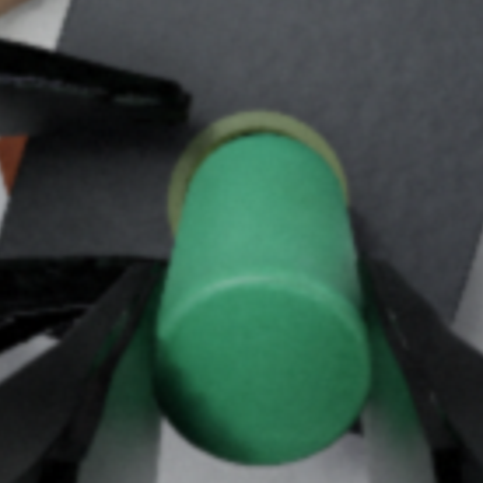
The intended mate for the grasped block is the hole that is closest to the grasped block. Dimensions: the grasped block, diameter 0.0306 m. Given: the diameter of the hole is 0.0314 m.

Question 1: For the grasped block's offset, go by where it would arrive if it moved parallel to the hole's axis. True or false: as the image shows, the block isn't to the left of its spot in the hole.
True

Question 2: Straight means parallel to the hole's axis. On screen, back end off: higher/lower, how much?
Lower, 18°

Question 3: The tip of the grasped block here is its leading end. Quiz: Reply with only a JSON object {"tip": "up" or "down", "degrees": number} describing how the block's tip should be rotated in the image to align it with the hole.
{"tip": "down", "degrees": 18}
